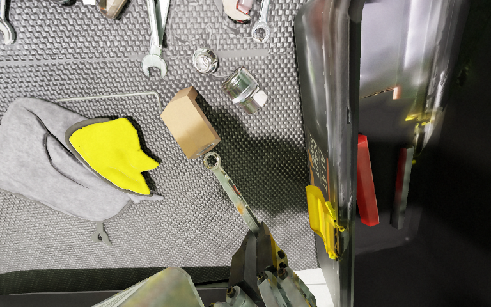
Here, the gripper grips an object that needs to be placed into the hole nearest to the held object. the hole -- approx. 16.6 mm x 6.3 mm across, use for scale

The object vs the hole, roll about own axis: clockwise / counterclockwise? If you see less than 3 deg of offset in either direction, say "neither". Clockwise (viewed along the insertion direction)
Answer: counterclockwise

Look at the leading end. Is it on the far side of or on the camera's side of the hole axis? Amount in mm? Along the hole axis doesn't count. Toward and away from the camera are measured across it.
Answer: Can't tell exactly from this view: somewhere between 0 mm and 17 mm to the far side. I'd look again from closer, or from another side.

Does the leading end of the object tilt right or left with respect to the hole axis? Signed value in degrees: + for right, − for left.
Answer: 1

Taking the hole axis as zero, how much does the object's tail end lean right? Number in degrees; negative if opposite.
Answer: -1
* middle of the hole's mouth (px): [205, 149]
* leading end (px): [207, 153]
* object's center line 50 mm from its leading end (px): [237, 202]
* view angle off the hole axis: 78 deg
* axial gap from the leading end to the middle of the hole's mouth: 3 mm
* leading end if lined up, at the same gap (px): [207, 152]
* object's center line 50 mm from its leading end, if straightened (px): [238, 201]
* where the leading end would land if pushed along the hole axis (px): [204, 150]
